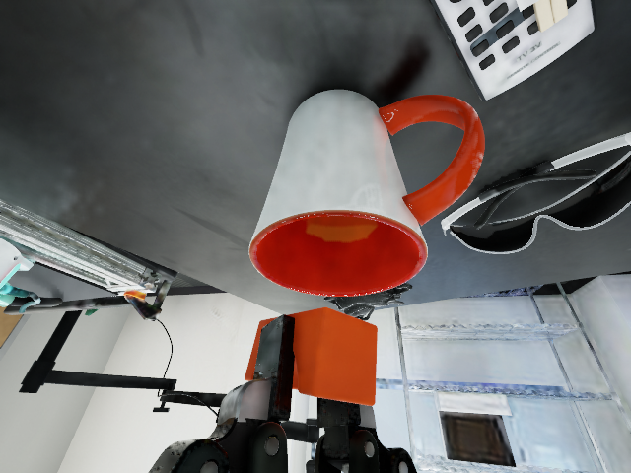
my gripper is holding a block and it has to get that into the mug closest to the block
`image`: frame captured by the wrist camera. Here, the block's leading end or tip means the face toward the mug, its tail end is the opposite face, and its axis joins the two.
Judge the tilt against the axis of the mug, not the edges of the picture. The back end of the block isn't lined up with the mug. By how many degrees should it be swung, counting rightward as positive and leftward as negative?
+6°
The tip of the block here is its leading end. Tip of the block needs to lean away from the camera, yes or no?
Yes
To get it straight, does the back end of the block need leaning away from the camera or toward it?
Toward the camera
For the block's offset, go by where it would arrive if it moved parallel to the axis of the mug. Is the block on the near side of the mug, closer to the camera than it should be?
No
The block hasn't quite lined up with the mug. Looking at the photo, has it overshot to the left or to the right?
It has overshot to the left.
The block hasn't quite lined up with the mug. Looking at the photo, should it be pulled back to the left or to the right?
It should be pulled back to the right.
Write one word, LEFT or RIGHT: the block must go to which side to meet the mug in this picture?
RIGHT
